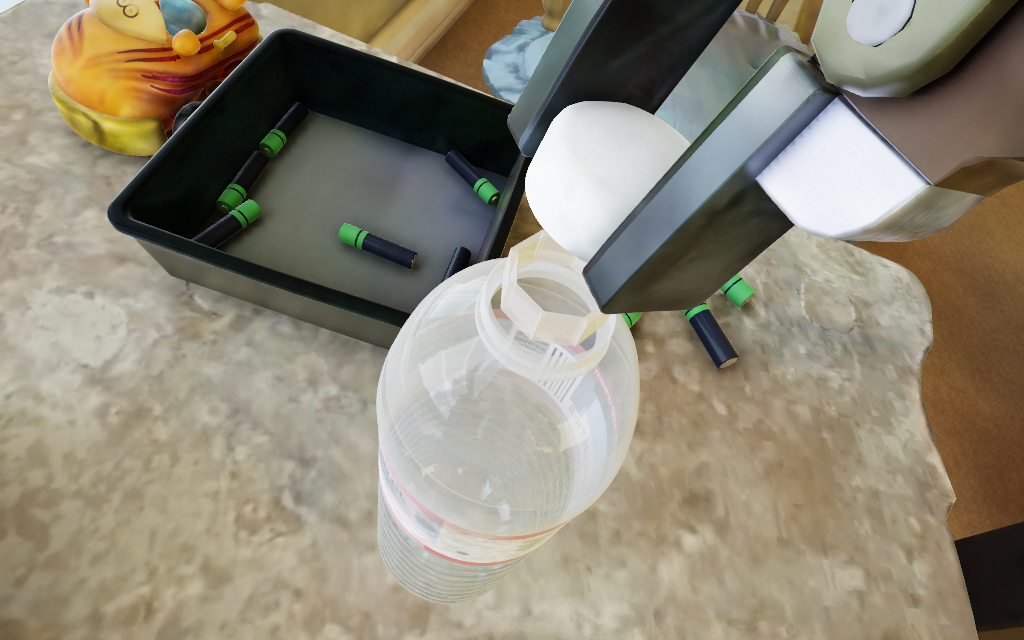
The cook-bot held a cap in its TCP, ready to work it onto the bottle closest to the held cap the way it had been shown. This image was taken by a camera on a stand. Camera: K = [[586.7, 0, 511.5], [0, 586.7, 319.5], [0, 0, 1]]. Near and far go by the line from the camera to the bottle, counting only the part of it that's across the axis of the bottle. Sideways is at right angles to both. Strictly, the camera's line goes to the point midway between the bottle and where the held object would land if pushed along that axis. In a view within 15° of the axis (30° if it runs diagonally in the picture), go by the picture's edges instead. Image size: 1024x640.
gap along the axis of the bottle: 17.6 mm
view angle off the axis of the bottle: 41 deg
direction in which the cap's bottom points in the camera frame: [-0.32, 0.54, 0.78]

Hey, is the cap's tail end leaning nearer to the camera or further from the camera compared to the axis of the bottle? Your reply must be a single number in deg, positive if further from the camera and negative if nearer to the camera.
4

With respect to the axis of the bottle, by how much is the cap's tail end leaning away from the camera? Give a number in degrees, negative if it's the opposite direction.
4
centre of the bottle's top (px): [563, 275]
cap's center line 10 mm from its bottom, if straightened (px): [627, 158]

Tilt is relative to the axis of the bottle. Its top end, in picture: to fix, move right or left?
left

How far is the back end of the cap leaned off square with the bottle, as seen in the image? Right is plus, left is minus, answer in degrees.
6°
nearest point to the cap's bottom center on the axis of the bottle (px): [594, 207]
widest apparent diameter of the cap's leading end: 171 px
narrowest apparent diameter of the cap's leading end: 106 px

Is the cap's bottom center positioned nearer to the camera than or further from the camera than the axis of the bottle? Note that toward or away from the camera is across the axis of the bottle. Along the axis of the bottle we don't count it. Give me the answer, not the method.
further
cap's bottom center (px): [604, 207]
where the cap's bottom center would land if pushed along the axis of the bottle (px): [573, 274]
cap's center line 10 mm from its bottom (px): [635, 159]
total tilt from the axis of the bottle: 8 deg
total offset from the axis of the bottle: 1.8 mm
